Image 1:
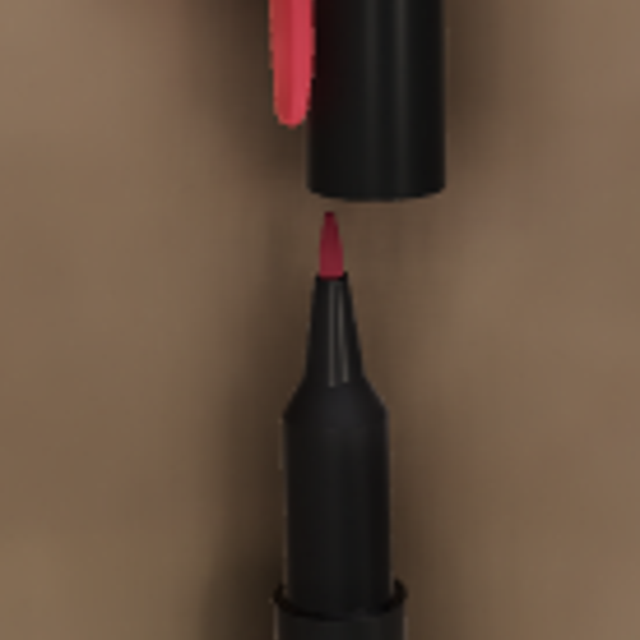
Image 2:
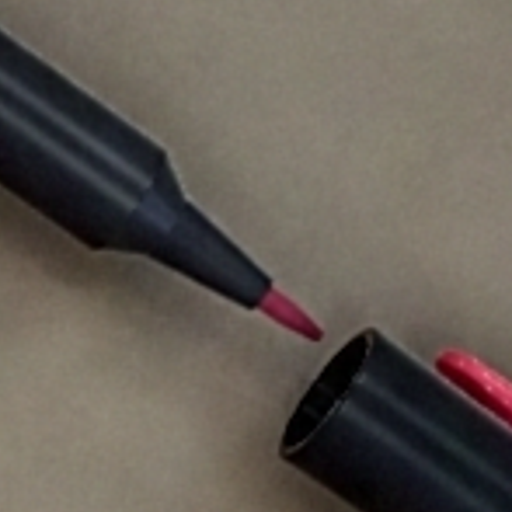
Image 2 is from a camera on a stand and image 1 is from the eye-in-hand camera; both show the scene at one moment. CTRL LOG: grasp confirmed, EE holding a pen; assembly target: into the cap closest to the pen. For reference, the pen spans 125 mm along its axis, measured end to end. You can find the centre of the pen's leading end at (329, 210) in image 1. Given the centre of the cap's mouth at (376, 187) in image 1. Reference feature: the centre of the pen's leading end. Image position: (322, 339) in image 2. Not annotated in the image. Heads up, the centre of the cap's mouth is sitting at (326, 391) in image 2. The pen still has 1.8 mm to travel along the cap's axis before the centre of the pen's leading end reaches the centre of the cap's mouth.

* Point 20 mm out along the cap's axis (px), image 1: (378, 435)
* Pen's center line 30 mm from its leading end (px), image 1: (339, 574)
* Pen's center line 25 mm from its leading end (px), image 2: (21, 123)
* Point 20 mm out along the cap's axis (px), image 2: (85, 217)
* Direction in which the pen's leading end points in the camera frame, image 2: [0.79, 0.57, 0.22]
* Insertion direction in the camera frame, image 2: [0.79, 0.57, 0.21]
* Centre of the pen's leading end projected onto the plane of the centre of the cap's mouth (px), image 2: (343, 354)
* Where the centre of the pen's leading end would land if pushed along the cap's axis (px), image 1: (329, 188)
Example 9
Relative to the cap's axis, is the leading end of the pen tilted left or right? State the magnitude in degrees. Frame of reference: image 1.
Left, 1°
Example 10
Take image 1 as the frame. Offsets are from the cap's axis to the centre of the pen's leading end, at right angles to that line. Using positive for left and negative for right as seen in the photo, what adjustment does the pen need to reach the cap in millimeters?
-3.6 mm
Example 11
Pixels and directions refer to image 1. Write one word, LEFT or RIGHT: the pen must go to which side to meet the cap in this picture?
RIGHT
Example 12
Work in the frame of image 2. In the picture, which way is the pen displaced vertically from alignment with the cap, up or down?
Up
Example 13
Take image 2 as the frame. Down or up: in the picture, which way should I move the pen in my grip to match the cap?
down
